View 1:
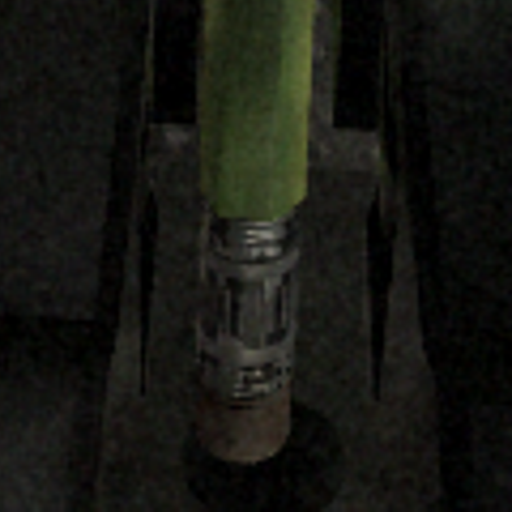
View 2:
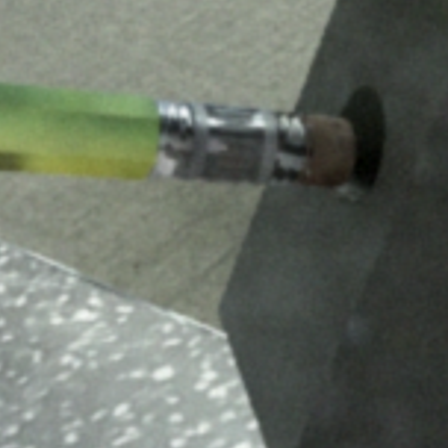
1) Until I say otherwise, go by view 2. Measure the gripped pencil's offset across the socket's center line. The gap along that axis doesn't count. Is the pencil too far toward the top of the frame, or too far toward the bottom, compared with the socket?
Too far toward the bottom
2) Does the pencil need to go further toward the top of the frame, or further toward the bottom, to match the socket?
Further toward the top
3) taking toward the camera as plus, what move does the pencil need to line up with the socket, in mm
-1 mm
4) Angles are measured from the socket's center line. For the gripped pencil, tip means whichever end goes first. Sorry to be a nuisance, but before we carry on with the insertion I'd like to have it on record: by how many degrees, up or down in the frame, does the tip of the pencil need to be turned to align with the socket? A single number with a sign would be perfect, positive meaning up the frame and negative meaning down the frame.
-4°
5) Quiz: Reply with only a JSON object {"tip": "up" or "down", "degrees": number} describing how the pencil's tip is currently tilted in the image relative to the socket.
{"tip": "up", "degrees": 4}
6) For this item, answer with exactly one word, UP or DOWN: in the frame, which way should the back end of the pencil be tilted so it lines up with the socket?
UP
